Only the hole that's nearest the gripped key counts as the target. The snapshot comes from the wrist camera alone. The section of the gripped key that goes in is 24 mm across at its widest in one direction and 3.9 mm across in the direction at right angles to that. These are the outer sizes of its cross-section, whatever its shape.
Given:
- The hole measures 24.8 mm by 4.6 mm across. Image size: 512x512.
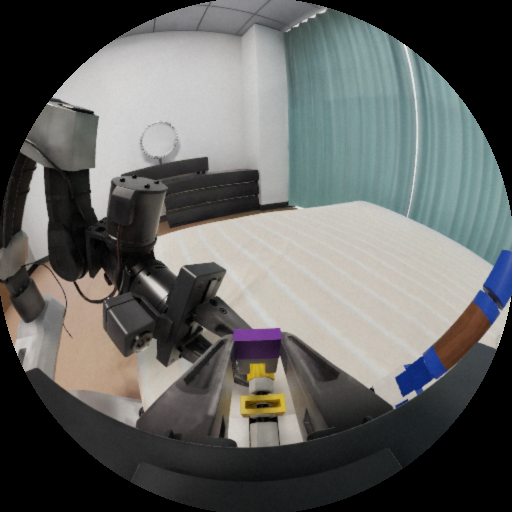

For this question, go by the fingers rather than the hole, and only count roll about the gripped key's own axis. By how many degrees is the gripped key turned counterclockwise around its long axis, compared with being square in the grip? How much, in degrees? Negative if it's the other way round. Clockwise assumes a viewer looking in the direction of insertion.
-1

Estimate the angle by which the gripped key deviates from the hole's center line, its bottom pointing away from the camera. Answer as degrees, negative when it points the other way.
-6

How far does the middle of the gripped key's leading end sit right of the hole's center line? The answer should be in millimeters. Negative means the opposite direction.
-3.6

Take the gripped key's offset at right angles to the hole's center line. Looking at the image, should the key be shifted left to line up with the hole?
No

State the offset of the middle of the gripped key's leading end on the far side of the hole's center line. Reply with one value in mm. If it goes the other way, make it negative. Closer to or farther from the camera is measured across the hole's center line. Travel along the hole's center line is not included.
18.6

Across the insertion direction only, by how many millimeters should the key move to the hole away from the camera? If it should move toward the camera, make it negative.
-18.6 mm
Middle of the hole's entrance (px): (262, 404)
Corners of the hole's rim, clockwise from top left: (245, 400), (280, 399), (280, 407), (245, 408)
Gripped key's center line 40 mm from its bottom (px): (257, 337)
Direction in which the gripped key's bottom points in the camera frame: [0.01, 0.91, 0.42]
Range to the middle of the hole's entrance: 14.1 cm
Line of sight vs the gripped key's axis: 28 degrees

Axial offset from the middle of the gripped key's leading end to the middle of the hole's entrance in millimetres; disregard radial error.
Unclear from nearly end-on: roughly 18 to 33 mm. A look from the side would settle it.
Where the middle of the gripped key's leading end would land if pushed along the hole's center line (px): (257, 382)
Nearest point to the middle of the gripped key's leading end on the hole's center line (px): (263, 398)
